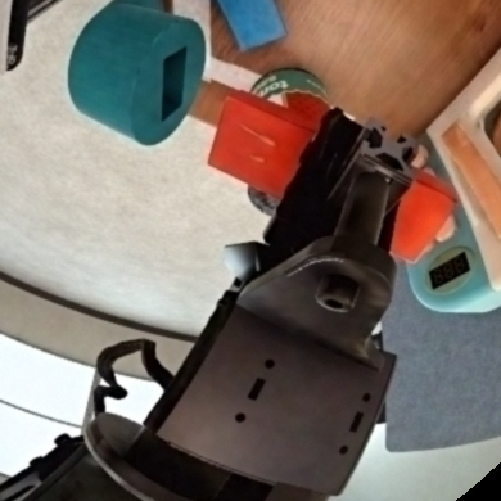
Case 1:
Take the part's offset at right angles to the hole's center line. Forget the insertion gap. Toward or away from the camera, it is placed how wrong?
Too much toward the camera
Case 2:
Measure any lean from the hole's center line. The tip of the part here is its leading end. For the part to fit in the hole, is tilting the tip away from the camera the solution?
No
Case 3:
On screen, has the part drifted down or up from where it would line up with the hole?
Down
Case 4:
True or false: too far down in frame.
True
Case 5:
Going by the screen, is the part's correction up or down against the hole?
The correction is up on the screen.
